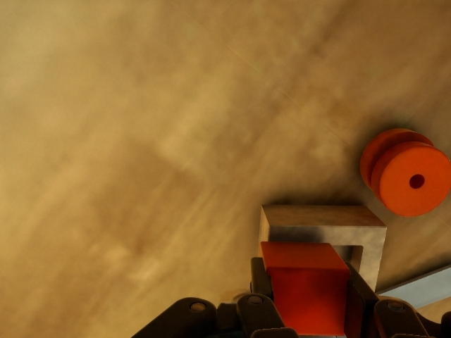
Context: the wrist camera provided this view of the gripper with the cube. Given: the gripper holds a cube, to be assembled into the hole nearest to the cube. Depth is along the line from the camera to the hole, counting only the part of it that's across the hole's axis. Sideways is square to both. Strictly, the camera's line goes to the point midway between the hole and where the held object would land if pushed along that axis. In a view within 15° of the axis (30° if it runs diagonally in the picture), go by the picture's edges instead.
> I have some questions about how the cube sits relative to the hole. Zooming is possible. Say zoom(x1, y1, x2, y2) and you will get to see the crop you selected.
zoom(150, 90, 390, 330)
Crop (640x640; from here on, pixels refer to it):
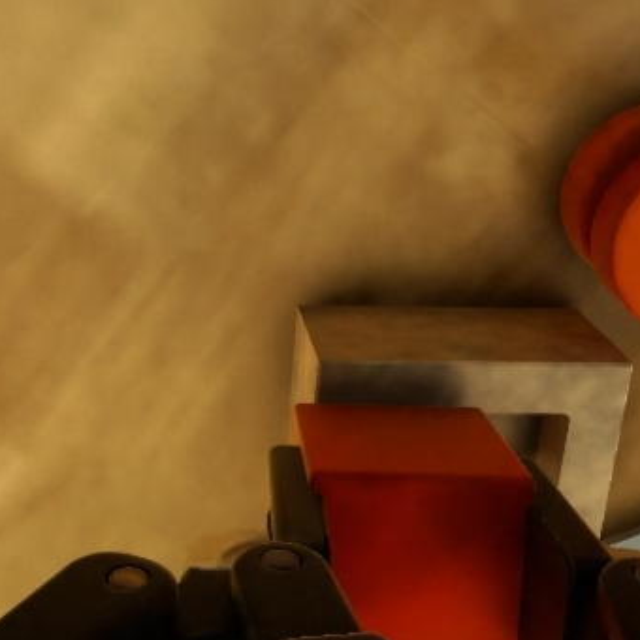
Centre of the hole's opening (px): (455, 494)
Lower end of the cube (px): (384, 479)
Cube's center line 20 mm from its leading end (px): (403, 529)
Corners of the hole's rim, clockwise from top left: (360, 412), (570, 413), (543, 570), (344, 571)
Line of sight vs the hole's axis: 38°
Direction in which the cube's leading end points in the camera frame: [0.03, -0.13, 0.99]
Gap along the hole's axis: 0.4 cm
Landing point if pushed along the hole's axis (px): (378, 465)
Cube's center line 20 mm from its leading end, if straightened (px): (412, 550)
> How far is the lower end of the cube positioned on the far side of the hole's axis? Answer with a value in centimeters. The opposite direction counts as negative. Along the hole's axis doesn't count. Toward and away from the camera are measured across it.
-1.2
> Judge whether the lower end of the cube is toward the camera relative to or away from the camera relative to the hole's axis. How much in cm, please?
Toward, 1.2 cm
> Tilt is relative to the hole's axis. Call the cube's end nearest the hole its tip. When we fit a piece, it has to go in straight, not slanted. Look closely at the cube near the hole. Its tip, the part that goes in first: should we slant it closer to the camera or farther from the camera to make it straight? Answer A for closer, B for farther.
A
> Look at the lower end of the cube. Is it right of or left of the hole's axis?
Left
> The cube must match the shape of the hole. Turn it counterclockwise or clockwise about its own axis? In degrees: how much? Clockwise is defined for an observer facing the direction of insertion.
Clockwise, 1°
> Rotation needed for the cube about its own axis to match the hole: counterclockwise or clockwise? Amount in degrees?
Clockwise, 1°
